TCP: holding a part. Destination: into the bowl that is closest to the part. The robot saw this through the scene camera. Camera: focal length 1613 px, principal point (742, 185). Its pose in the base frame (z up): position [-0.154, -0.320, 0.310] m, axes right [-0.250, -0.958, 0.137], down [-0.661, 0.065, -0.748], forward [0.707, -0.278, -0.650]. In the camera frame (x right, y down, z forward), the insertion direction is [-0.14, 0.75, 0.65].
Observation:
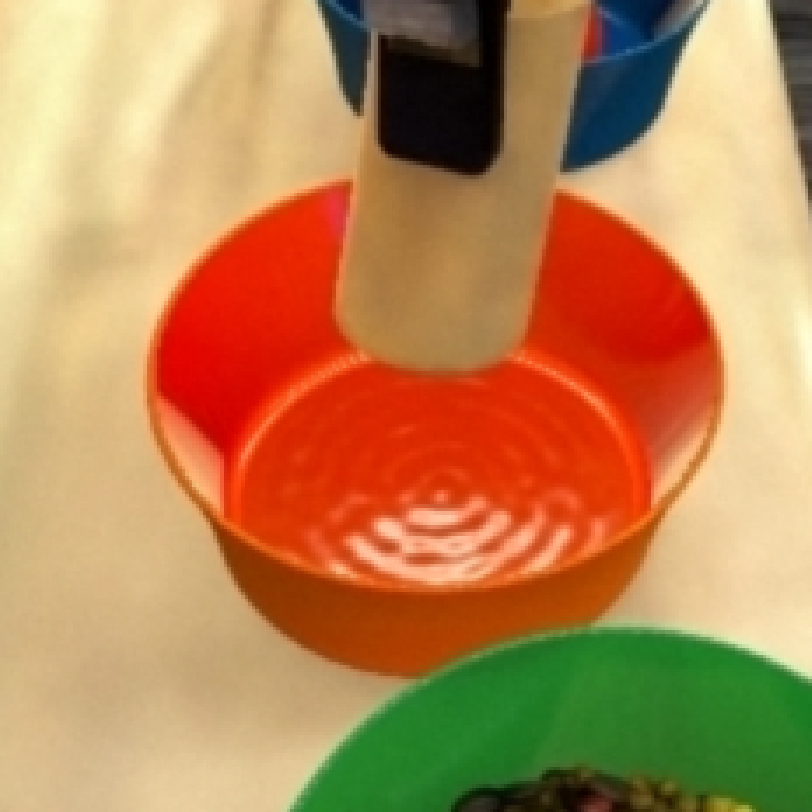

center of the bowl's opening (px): (446, 353)
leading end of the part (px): (431, 319)
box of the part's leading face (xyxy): [334, 266, 526, 377]
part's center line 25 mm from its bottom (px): (447, 214)
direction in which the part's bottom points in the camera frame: [-0.22, 0.86, 0.47]
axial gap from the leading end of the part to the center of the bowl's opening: 18.7 mm
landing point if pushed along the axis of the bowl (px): (430, 381)
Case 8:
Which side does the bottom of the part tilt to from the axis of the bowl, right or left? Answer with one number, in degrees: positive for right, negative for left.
-6.2
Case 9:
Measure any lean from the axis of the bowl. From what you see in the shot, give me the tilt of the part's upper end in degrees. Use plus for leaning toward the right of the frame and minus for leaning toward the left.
6.2°
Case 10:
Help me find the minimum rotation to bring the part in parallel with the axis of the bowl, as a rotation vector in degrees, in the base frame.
[-8, -10, 0]
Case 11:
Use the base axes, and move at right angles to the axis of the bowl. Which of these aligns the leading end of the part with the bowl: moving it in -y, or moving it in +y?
-y
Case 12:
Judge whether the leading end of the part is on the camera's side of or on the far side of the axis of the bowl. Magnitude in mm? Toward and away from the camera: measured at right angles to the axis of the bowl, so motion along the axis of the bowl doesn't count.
8.0 mm to the camera's side
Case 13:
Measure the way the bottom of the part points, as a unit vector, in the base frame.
[-0.18, 0.13, -0.98]
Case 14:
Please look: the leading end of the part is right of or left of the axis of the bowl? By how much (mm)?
3.2 mm left
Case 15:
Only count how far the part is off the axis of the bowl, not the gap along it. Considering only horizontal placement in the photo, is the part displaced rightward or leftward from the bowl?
It's displaced leftward.
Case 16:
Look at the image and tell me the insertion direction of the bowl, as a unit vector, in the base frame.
[0.00, 0.00, -1.00]
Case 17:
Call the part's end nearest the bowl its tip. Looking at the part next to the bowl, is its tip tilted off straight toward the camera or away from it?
Its tip is tilted off toward the camera.
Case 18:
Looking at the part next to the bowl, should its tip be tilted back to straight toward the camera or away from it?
Its tip should be tilted back away from the camera.
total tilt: 12.8°
